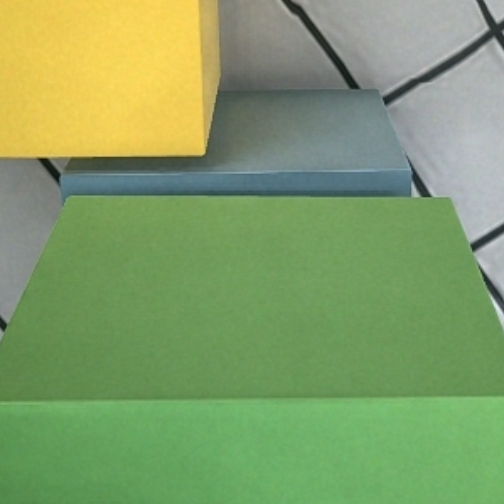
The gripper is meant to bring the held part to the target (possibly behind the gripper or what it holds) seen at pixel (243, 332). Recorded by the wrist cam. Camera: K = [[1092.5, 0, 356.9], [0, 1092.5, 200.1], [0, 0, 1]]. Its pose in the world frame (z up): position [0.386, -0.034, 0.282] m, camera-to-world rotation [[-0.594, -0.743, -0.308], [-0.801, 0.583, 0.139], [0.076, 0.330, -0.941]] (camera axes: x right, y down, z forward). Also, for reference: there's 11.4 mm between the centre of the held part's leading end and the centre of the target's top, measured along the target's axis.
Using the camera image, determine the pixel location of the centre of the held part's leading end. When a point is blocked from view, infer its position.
(261, 358)
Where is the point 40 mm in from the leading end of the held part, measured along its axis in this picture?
(258, 481)
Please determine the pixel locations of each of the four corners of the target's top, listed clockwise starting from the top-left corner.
(57, 174), (414, 168), (407, 472), (84, 484)
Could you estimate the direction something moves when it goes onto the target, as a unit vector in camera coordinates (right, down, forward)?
[-0.08, -0.33, 0.94]
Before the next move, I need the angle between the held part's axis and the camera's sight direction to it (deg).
30°
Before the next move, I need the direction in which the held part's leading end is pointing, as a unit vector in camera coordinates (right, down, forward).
[-0.07, -0.38, 0.92]
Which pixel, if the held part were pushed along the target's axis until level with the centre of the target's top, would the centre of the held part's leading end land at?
(261, 332)
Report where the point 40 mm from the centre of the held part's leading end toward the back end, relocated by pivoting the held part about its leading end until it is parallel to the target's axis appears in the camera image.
(259, 471)
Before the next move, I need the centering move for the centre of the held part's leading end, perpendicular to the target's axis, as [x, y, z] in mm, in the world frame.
[2.4, 3.0, 0.0]
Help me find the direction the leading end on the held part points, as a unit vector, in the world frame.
[0.04, -0.03, -1.00]
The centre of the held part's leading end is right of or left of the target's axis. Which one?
right
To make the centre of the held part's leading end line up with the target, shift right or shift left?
left
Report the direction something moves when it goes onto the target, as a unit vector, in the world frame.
[0.00, 0.00, -1.00]
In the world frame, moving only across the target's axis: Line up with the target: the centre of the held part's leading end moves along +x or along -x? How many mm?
+x, 2.4 mm
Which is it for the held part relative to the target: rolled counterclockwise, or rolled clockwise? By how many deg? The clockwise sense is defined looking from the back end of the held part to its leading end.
clockwise, 1°
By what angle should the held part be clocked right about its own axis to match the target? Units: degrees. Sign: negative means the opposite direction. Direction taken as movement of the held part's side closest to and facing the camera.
-1
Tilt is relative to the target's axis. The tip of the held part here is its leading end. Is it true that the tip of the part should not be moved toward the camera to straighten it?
Yes
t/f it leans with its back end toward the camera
false
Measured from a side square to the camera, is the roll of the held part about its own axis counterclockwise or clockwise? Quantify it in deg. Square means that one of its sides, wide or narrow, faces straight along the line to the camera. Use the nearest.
counterclockwise, 1°
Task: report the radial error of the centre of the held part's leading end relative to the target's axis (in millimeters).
3.8 mm
